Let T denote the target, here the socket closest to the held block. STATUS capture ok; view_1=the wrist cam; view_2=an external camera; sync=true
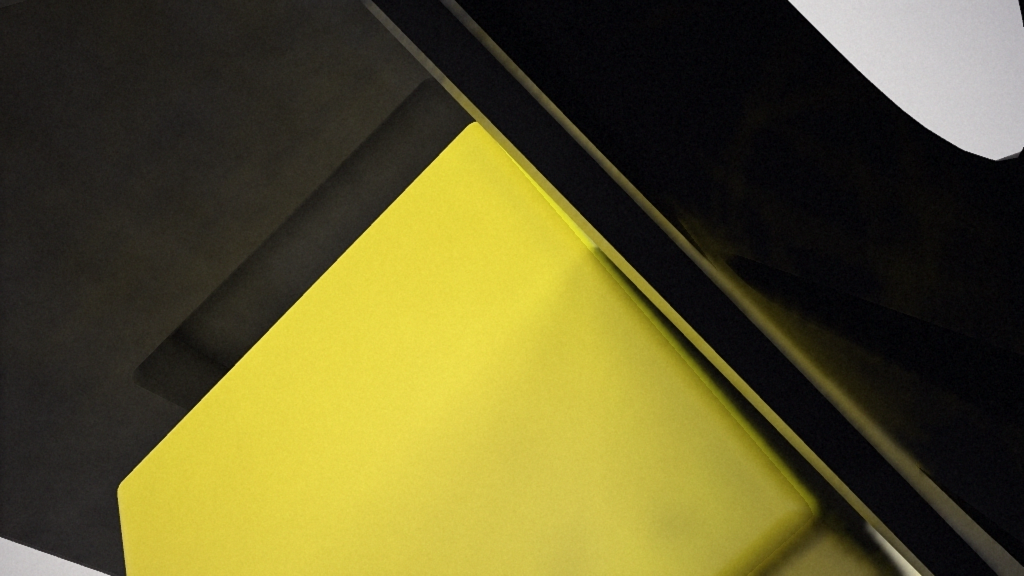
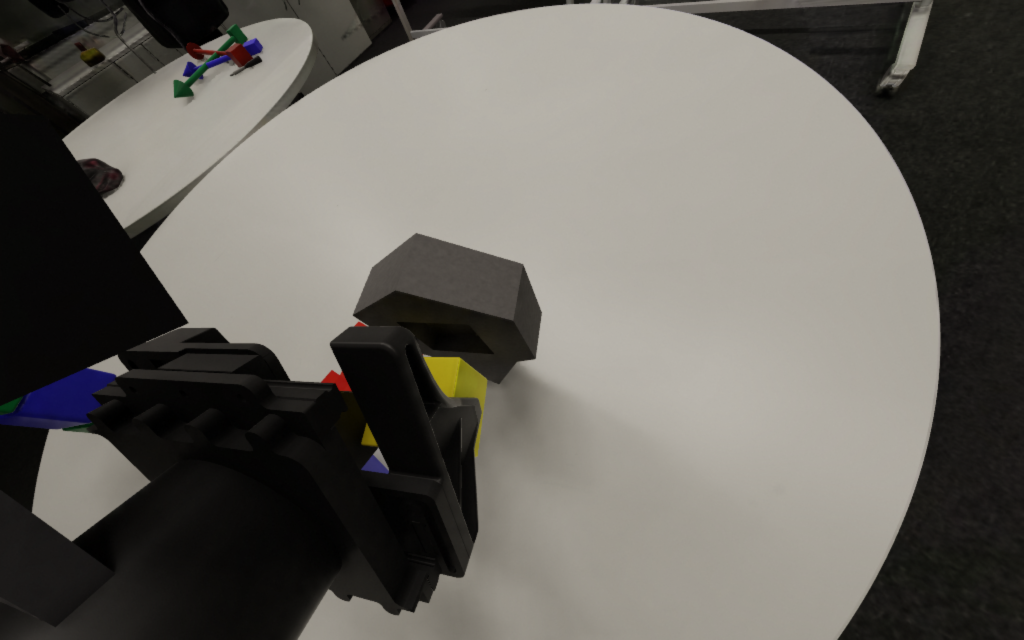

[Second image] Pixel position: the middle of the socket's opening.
x=448, y=339
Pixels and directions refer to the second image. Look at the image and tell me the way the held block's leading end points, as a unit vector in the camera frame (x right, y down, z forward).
[0.09, -0.91, 0.41]
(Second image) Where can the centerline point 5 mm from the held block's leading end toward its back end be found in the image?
x=438, y=375
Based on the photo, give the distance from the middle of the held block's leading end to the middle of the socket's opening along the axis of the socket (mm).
23.0
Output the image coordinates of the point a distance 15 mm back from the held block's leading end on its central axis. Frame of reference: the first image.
x=506, y=509
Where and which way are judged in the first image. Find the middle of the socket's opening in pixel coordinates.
x=421, y=335
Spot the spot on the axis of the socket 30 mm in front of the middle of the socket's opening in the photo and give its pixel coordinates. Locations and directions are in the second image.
x=437, y=381
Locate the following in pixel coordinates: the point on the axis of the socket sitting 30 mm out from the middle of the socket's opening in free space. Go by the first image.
x=492, y=504
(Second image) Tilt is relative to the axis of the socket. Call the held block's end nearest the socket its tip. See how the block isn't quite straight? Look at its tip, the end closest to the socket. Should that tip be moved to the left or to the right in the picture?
Right
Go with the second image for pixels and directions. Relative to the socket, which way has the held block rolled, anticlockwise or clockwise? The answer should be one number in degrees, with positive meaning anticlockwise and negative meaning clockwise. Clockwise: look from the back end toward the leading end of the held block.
-1
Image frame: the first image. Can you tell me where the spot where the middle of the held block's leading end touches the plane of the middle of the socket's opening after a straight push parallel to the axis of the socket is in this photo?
x=401, y=288
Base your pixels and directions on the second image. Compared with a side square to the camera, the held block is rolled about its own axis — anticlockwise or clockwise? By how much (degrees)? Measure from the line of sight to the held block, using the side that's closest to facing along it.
29° anticlockwise
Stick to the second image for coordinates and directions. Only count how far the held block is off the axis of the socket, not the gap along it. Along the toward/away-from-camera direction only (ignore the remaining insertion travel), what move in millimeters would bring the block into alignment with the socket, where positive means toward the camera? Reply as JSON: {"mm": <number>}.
{"mm": -8.4}
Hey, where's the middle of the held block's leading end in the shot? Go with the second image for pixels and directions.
x=439, y=368
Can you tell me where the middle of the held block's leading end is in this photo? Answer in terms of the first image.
x=453, y=410
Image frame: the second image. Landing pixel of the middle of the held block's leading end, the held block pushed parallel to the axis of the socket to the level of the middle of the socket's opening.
x=448, y=334
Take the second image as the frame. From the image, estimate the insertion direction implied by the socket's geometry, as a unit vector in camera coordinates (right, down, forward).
[0.16, -0.90, 0.41]
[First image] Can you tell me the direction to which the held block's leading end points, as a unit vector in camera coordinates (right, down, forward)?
[-0.38, -0.54, 0.75]
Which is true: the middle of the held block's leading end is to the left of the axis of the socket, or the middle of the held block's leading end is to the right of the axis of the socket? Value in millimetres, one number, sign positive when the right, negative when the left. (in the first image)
0.0
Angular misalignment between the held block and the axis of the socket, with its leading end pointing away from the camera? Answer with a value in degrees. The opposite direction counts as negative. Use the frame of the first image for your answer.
0
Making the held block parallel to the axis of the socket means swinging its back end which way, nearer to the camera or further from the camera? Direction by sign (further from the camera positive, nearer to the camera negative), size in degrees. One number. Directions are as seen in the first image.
0
